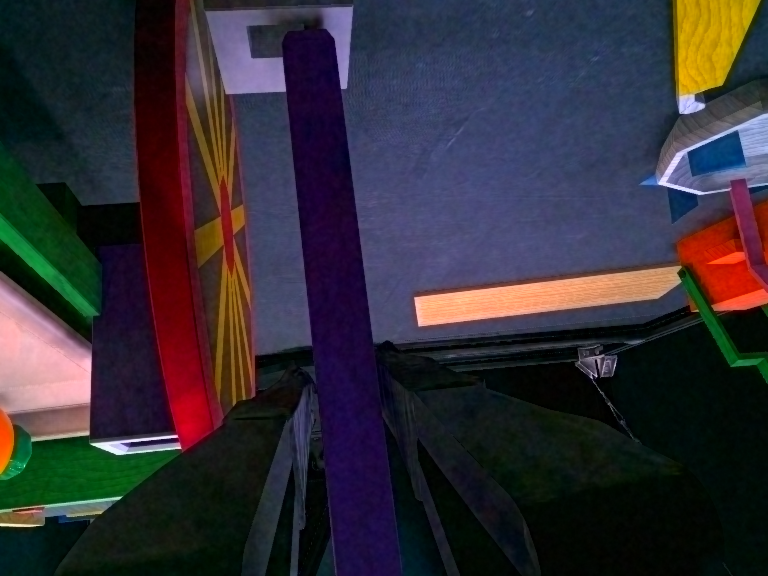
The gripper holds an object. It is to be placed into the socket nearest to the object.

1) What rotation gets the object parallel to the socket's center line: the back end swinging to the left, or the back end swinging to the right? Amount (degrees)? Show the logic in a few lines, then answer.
Leading end at x=307, y=41
50 mm back along its center line: x=330, y=242
If it were straight, that would be at x=325, y=245
The difference has a component of 5.1 px to the right
At about 4.66 px/mm, that's 5.1 / 4.66 = 1.1 mm
Its back end leans asin(1.1 / 50) = 1° that way, so its leading end points to the left
So: Left, 1°
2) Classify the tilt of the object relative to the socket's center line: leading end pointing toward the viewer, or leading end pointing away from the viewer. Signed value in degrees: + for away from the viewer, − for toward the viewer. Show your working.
If it were straight, the object would be seen about 56° from end-on
It's seen about 54° from end-on
Its back end leans 56 - 54 = 2° toward the viewer, so its leading end points away from the viewer
So: 2
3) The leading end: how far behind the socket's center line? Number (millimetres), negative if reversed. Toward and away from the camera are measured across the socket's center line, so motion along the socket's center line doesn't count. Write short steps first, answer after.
Leading end at x=307, y=41, socket at x=276, y=41
Gap along the axis ≈ 2.9 mm
Pushed straight in, it lands at x=306, y=30
Its miss has a component of 10.0 px toward the viewer
Scale that way ≈ 2.54 px/mm
Offset = 10.0 / 2.54 = 3.9 mm
So: -3.9
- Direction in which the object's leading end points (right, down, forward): [-0.13, -0.96, 0.27]
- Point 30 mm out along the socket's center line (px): x=285, y=157
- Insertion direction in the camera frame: [-0.10, -0.97, 0.24]
